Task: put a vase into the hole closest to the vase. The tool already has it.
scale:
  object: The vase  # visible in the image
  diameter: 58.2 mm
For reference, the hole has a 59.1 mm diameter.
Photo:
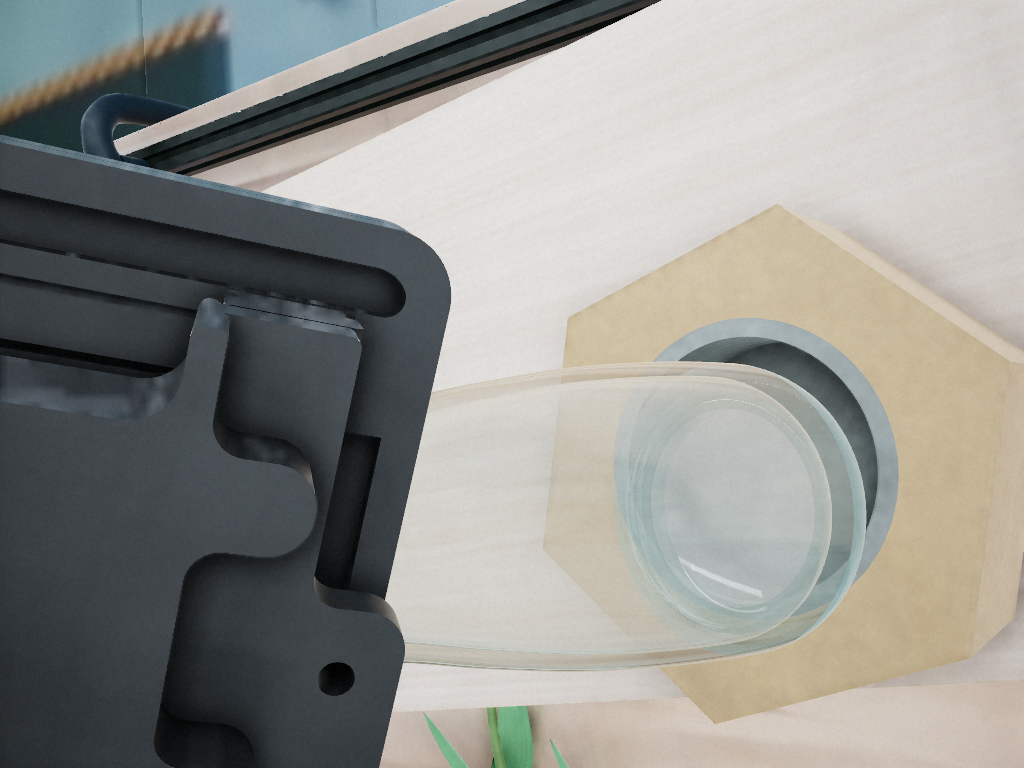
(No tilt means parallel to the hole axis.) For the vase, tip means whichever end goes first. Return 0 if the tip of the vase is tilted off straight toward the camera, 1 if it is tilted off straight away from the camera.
0
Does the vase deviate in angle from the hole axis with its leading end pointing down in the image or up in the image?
down
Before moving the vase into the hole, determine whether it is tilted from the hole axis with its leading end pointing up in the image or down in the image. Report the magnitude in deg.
down, 4 deg
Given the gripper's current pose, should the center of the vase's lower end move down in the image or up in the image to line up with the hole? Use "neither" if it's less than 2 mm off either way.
up
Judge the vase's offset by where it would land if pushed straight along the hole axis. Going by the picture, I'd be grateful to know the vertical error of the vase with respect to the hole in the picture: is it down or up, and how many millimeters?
Down, 8.1 mm
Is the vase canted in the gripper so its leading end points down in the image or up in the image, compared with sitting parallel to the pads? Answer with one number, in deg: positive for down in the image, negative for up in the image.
-1
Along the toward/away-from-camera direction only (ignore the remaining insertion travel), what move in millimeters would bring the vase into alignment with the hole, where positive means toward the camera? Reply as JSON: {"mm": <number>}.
{"mm": -6.1}
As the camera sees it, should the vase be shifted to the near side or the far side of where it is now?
the far side
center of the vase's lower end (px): [745, 506]
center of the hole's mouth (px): [744, 468]
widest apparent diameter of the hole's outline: 265 px
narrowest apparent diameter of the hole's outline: 246 px
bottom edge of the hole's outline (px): [771, 600]
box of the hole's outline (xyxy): [629, 337, 877, 600]
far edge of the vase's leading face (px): [643, 524]
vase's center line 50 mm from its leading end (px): [577, 517]
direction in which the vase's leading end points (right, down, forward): [0.74, 0.04, 0.68]
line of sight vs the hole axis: 23 deg
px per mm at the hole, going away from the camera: 4.2
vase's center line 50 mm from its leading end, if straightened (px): [627, 531]
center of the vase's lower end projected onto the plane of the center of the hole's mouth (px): [777, 499]
